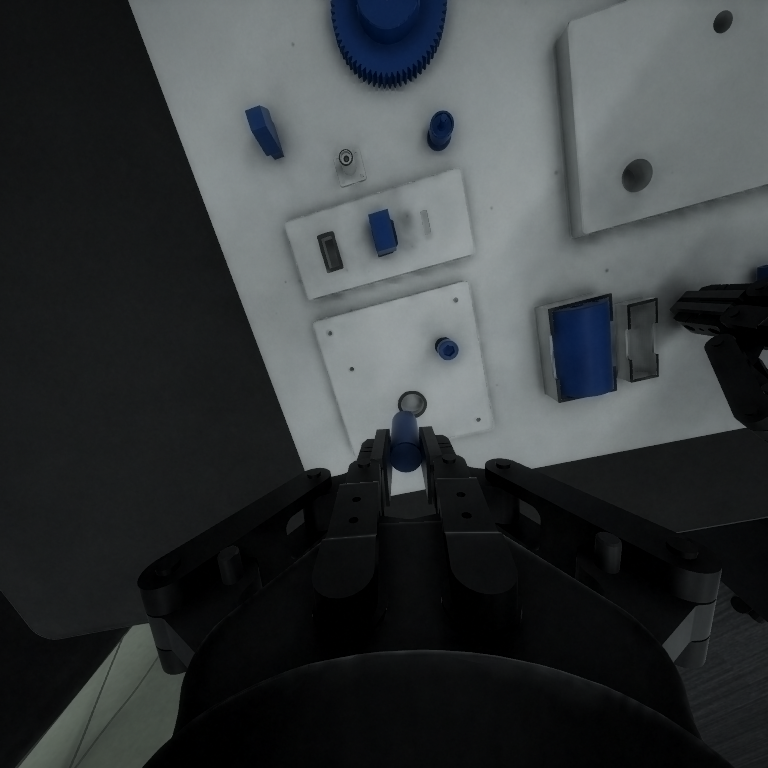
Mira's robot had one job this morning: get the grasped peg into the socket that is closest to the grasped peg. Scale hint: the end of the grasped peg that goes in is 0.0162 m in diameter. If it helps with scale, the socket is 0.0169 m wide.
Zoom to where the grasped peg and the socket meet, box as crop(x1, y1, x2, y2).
crop(360, 380, 470, 490)
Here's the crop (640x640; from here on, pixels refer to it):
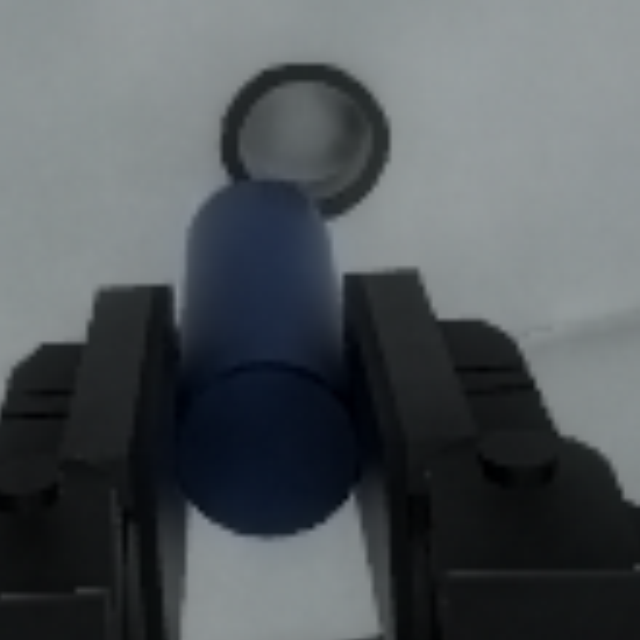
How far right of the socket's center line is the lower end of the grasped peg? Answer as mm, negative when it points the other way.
-7
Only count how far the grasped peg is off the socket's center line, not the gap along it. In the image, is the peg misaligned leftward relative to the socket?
Yes
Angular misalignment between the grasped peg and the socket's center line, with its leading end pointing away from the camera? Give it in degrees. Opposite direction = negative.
4
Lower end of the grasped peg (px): [258, 247]
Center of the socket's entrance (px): [305, 143]
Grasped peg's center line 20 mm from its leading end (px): [261, 315]
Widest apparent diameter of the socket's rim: 133 px
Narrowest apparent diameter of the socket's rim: 122 px
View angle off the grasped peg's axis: 20 degrees
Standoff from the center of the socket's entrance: 34 mm
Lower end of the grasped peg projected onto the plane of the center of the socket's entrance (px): [253, 142]
